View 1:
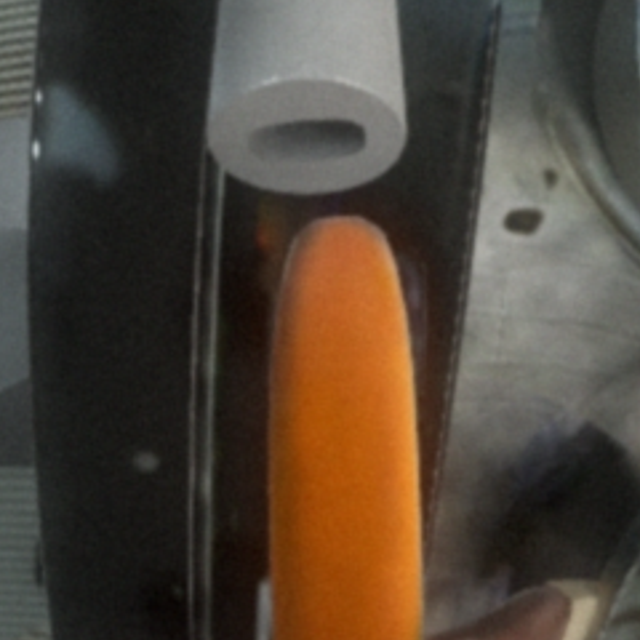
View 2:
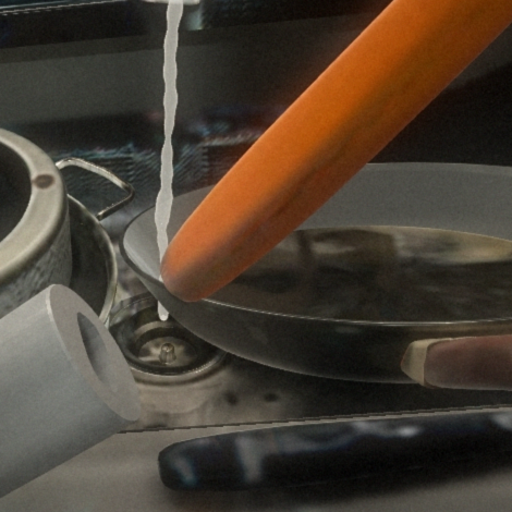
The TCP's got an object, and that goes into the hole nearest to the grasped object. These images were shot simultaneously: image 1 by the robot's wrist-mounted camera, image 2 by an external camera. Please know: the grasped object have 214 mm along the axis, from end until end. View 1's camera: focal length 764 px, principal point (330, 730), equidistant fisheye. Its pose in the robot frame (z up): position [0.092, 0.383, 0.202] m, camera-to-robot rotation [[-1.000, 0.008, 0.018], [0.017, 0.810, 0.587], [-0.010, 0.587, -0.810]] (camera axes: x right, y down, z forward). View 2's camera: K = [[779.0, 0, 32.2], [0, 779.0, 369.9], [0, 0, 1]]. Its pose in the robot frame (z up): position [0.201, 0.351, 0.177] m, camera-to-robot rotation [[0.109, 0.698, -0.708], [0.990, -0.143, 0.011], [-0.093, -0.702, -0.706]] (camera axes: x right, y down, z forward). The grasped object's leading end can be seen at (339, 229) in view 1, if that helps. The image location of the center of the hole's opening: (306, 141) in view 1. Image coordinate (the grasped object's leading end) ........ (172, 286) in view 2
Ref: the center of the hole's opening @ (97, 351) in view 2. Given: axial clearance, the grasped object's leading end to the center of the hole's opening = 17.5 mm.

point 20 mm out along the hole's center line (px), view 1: (306, 243)
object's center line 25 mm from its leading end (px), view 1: (343, 355)
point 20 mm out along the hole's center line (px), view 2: (189, 294)
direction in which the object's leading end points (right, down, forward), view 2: [-0.59, 0.62, 0.51]
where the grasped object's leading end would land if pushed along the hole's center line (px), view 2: (93, 335)
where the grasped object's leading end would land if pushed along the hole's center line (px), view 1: (338, 141)

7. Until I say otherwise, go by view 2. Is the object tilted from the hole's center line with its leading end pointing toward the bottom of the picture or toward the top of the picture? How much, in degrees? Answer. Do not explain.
12 degrees down

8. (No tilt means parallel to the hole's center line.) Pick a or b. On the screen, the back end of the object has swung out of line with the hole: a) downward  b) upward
b

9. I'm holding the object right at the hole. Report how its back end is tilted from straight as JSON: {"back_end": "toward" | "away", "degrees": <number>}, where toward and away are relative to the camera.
{"back_end": "toward", "degrees": 10}

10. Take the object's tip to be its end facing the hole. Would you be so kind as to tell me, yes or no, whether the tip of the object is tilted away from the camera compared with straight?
Yes

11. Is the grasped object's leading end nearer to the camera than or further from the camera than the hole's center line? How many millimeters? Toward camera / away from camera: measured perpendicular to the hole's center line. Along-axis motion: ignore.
3.7 mm further

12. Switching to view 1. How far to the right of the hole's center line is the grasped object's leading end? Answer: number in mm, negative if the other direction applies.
4.7
